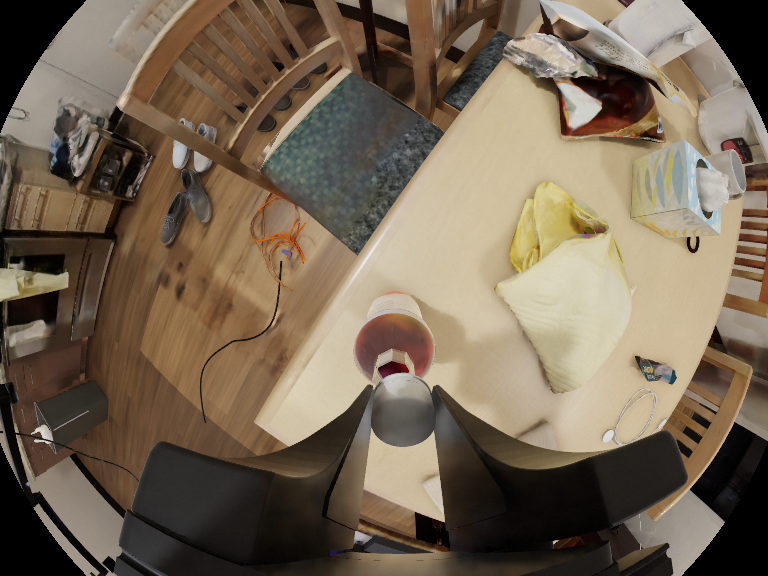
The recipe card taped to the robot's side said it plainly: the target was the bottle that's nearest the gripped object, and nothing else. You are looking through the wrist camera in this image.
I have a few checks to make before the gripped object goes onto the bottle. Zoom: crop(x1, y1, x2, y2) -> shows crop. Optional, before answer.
crop(350, 340, 450, 440)
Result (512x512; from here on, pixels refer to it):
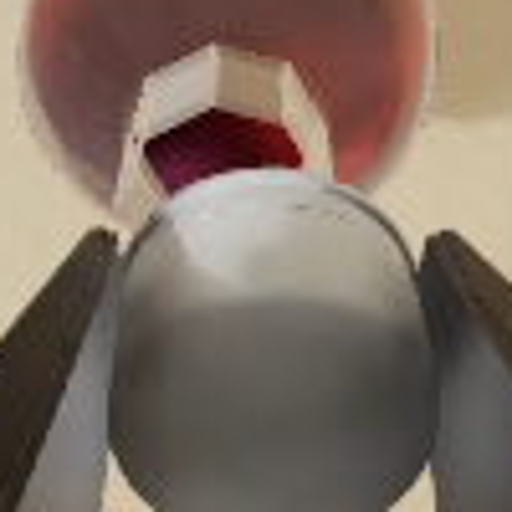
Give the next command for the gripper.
Swing the gripped object's rear end 4 degrees to the near side, pivoting on its leading end. Move the gripped object 5 mm left and 3 mm to the near side. Then guide it straight on.
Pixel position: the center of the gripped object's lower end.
(267, 300)
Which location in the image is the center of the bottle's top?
(222, 196)
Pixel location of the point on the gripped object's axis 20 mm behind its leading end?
(270, 410)
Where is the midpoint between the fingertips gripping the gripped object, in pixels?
(259, 257)
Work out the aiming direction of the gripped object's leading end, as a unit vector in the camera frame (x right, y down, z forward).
[0.04, -0.17, 0.99]
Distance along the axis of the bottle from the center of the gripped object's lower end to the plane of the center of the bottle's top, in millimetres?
22 mm
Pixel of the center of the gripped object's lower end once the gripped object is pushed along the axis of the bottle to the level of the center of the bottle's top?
(264, 215)
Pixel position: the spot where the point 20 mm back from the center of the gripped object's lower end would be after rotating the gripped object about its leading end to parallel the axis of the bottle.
(269, 398)
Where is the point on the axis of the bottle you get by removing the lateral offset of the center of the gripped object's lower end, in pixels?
(219, 279)
